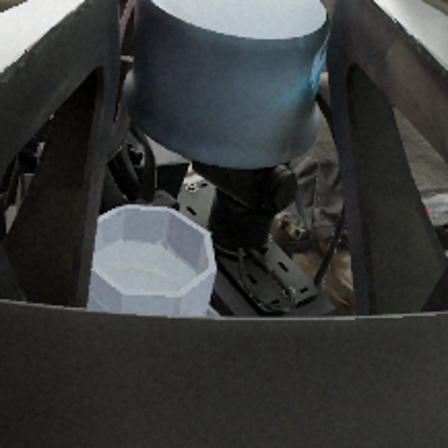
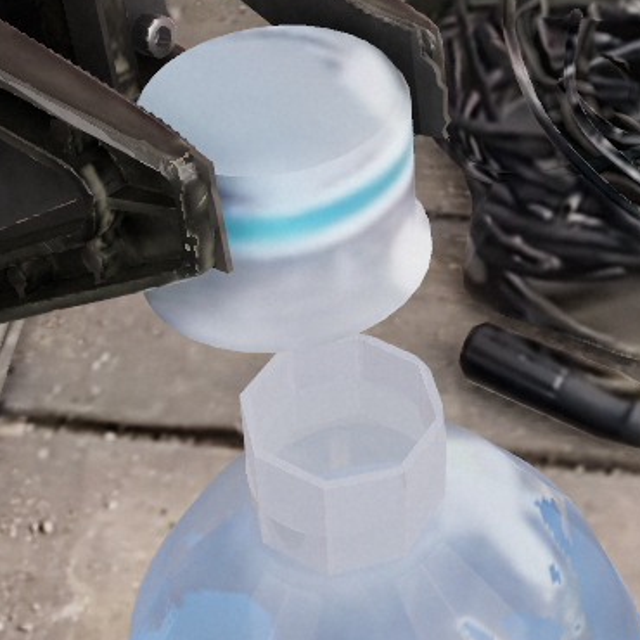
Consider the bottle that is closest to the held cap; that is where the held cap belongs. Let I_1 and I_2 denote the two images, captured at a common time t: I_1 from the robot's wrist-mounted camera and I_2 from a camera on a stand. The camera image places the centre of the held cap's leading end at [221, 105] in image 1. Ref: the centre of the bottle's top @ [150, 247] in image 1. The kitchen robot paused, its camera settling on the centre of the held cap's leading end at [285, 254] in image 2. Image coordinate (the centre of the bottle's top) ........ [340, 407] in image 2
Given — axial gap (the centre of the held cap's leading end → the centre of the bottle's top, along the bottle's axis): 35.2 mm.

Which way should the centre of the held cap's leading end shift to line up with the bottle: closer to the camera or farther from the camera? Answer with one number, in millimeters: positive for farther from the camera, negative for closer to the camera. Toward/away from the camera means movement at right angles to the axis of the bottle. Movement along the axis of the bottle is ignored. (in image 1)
0

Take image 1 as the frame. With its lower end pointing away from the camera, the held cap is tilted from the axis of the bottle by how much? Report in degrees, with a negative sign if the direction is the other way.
+5

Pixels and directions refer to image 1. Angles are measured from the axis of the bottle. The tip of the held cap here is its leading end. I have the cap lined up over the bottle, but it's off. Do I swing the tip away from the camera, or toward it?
Toward the camera.

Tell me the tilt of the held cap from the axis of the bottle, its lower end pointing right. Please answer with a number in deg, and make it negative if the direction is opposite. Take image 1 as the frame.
+1

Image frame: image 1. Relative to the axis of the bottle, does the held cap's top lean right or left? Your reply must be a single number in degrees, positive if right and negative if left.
-1
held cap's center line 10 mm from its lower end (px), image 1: [231, 55]
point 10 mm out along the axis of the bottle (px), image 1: [156, 209]
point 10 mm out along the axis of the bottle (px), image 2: [339, 358]
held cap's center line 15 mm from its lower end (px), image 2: [272, 151]
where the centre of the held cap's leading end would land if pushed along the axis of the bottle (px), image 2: [297, 441]
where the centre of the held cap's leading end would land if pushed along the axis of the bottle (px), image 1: [190, 255]
